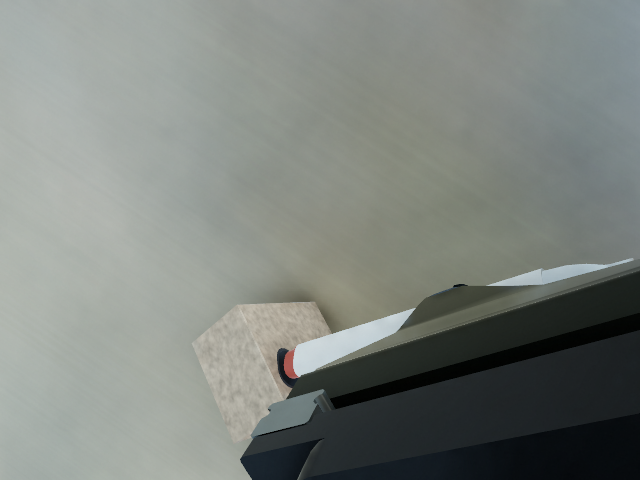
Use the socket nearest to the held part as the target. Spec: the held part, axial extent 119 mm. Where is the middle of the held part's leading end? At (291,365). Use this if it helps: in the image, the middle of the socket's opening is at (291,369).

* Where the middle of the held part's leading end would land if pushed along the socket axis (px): (282,372)
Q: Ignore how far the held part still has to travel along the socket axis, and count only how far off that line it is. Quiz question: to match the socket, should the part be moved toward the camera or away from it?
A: Away from it
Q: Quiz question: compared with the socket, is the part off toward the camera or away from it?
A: Toward it
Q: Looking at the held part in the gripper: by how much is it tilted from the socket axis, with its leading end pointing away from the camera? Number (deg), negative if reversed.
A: 9
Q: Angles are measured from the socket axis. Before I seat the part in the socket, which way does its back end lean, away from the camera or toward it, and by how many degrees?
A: Toward the camera, by 9 degrees.
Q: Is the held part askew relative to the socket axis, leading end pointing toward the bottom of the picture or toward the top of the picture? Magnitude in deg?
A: 15° up
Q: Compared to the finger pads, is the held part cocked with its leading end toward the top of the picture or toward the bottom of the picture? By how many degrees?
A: 1° down
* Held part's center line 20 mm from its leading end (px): (333,353)
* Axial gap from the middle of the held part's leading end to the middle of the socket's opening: 5.1 mm
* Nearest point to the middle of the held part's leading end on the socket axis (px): (301,362)
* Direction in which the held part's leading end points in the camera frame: [-0.76, 0.34, 0.55]
